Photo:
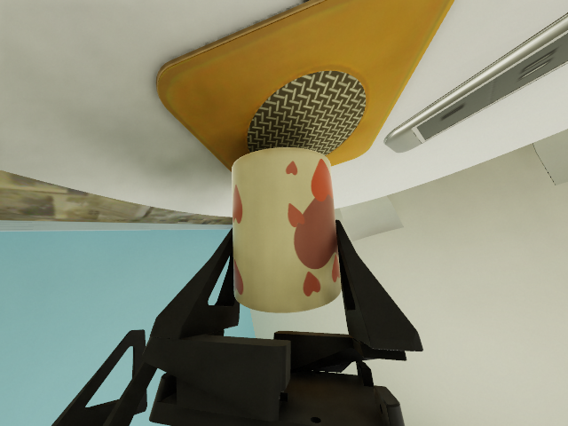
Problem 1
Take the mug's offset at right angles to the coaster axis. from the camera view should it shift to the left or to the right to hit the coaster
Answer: to the right
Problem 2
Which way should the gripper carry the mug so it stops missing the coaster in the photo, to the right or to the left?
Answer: It should carry it to the right.
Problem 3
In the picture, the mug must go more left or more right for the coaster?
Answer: More right
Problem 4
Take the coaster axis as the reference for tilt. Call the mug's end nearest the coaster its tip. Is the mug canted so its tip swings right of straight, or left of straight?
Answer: Right
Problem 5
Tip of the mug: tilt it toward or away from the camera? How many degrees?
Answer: Away, 8°
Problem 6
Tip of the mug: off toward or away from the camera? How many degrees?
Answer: Toward, 8°
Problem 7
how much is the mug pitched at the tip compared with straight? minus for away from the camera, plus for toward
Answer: +8°
